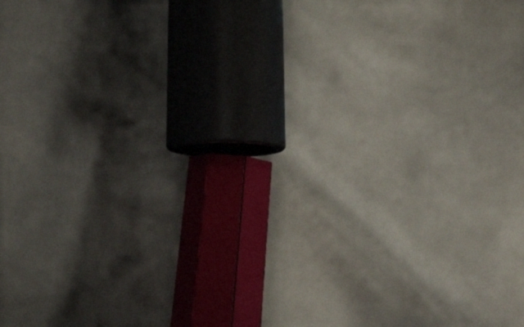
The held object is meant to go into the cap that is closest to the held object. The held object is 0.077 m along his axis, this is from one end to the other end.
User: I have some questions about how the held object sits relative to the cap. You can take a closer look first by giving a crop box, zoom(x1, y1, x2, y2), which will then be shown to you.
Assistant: zoom(70, 77, 320, 327)
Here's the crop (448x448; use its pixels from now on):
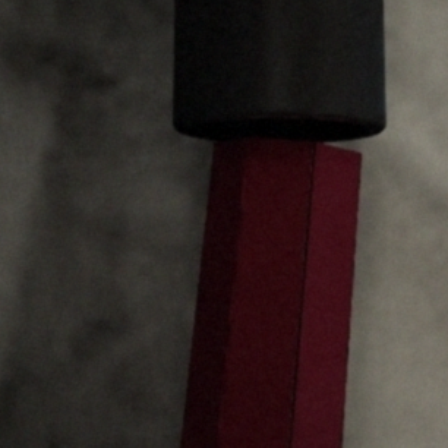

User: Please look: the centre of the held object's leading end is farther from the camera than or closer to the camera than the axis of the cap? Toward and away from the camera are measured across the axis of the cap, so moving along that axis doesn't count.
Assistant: farther

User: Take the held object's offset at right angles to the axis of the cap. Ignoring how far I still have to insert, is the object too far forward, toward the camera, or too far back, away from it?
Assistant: It's too far back.

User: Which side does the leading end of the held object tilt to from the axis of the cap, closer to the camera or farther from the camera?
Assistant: farther

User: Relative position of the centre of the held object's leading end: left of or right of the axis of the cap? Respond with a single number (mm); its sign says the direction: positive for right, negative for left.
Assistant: 0.8

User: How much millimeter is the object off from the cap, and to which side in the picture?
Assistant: 0.8 mm to the right

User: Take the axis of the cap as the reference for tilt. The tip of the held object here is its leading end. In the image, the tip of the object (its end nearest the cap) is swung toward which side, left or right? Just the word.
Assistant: right

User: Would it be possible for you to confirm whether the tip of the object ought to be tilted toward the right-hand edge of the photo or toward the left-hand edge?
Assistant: It ought to be tilted toward the left-hand edge.
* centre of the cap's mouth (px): (281, 131)
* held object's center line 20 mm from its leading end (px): (268, 404)
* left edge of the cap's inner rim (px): (191, 131)
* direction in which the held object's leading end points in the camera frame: [0.07, -0.98, 0.17]
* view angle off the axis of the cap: 82.0 deg
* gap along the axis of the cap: 1.5 mm
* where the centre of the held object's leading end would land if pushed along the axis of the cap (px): (291, 135)
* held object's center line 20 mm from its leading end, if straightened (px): (291, 399)
